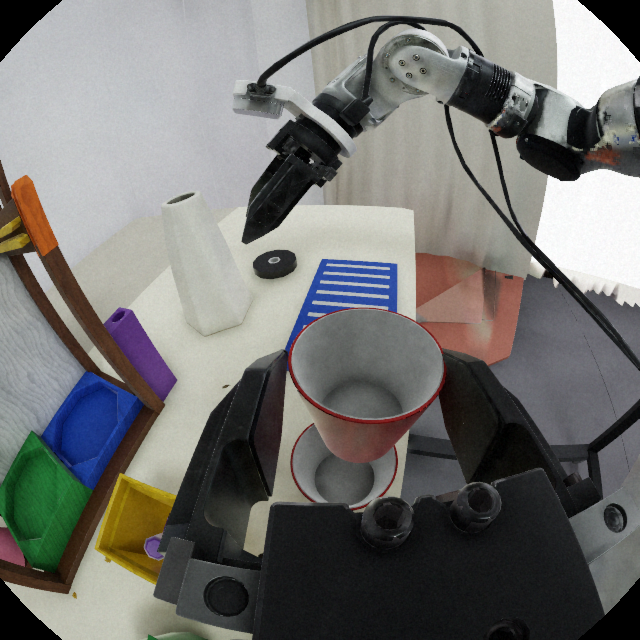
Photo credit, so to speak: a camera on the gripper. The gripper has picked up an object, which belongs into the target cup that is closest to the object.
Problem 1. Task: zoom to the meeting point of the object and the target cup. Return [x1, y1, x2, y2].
[240, 290, 500, 550]
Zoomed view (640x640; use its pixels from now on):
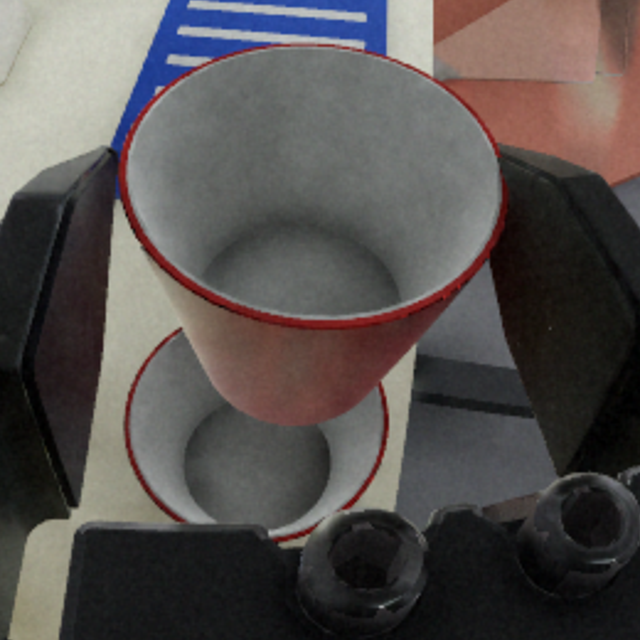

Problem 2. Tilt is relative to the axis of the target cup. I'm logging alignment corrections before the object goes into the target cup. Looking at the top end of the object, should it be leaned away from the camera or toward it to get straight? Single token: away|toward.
toward

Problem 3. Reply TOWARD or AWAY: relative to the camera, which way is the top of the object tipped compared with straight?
AWAY

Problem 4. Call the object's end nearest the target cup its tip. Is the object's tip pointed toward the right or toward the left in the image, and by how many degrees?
Toward the left, 1.8°

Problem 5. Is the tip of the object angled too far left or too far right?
Too far left

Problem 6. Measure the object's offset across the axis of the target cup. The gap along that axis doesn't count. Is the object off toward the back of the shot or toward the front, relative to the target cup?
Toward the back

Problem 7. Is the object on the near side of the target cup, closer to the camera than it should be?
No

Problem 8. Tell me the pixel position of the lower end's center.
(293, 342)

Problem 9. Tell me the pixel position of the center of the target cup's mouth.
(256, 417)

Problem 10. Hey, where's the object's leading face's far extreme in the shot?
(294, 268)

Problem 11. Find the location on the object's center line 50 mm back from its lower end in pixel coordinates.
(316, 157)

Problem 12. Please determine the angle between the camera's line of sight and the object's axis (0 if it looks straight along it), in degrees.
30.1°

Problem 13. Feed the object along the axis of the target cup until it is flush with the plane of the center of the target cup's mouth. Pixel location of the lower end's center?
(291, 373)
